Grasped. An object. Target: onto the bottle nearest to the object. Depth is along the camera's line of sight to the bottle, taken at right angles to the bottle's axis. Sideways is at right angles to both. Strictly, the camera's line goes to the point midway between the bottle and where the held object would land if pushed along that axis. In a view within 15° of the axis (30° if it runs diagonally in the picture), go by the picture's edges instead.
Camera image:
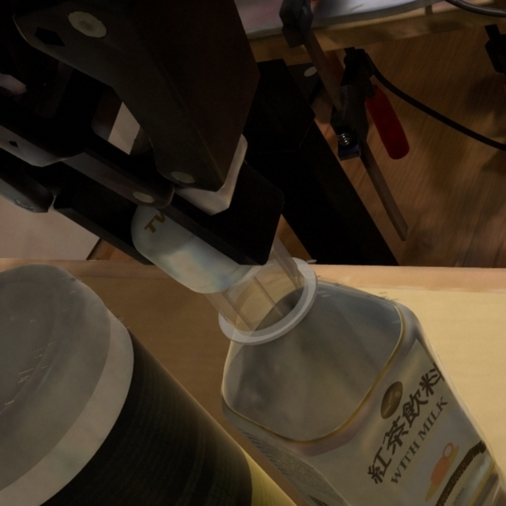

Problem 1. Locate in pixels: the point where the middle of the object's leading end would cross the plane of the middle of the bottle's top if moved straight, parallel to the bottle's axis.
(233, 255)
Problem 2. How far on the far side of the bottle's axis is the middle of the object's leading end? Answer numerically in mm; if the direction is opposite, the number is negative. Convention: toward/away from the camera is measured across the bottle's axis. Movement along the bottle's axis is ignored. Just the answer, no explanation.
0
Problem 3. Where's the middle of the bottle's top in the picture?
(233, 255)
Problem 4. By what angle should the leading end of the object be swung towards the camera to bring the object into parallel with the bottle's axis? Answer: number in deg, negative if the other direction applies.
8
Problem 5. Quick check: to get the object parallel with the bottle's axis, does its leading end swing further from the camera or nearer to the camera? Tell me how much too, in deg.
Nearer, 8 deg
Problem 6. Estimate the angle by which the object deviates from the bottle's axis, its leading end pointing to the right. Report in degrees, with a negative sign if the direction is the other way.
13
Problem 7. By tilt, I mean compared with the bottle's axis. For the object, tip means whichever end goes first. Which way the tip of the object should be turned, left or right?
It should be turned to the left.
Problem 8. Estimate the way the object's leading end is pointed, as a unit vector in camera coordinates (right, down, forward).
[0.58, 0.42, 0.70]
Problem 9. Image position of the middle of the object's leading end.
(222, 241)
